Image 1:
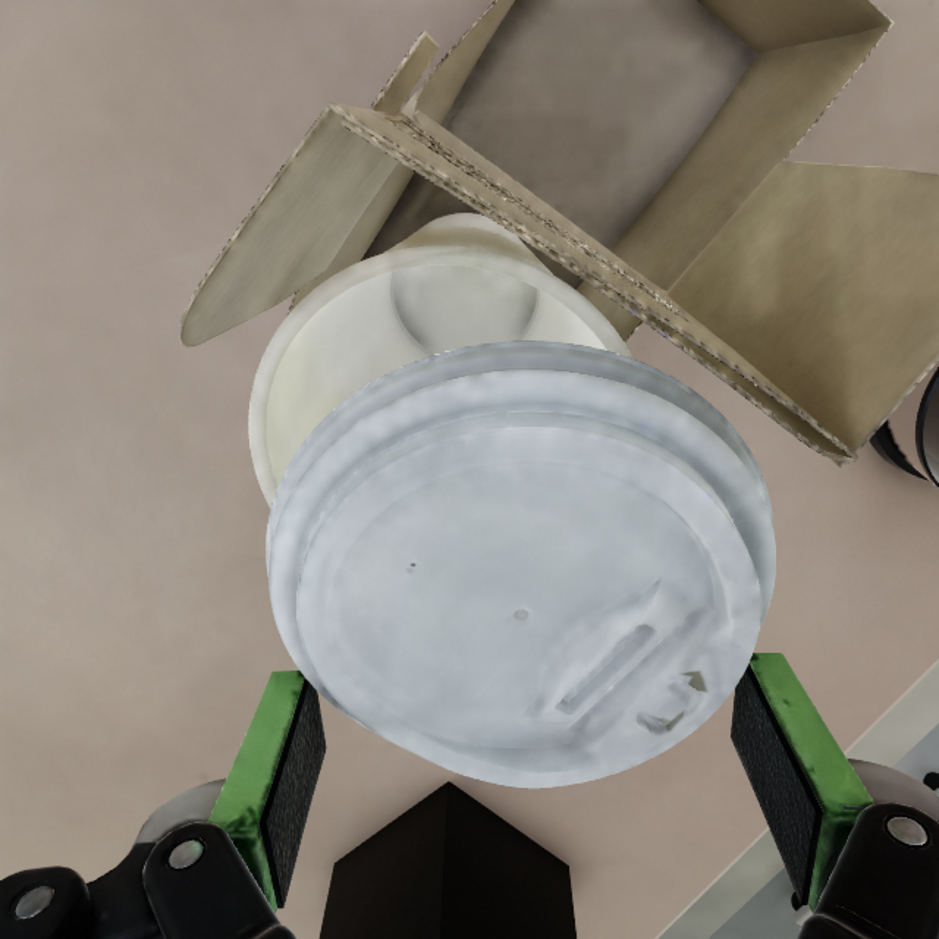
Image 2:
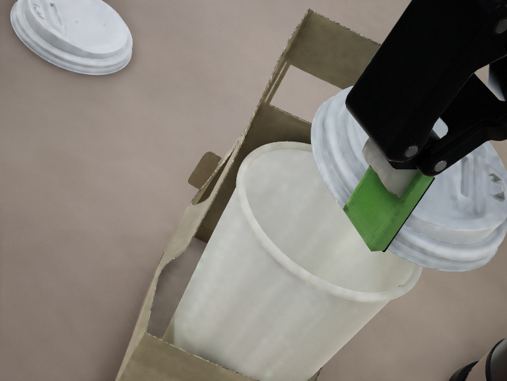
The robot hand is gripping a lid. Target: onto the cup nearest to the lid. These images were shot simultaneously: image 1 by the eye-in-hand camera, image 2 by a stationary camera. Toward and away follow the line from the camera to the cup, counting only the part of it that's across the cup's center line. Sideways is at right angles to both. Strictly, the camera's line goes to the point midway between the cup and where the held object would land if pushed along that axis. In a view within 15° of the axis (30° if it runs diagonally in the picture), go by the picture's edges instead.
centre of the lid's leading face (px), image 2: (408, 177)
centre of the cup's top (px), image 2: (334, 213)
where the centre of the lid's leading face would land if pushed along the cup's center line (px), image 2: (367, 230)
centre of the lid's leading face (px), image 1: (517, 576)
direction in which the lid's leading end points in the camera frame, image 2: [-0.47, 0.61, 0.64]
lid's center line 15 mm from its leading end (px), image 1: (522, 634)
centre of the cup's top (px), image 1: (451, 454)
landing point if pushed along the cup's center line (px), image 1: (510, 491)
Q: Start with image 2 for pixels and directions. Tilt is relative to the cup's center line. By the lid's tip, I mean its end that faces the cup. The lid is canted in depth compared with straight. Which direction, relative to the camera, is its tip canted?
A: Away from the camera
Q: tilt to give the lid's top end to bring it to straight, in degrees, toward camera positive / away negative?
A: -2.5°
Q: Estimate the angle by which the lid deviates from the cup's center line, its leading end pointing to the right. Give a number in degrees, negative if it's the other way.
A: -4.4
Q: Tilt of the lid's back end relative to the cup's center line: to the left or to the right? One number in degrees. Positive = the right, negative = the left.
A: +4.4
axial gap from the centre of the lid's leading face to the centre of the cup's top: 33 mm
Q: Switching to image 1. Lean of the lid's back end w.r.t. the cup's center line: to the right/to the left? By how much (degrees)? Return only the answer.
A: right, 0.7°
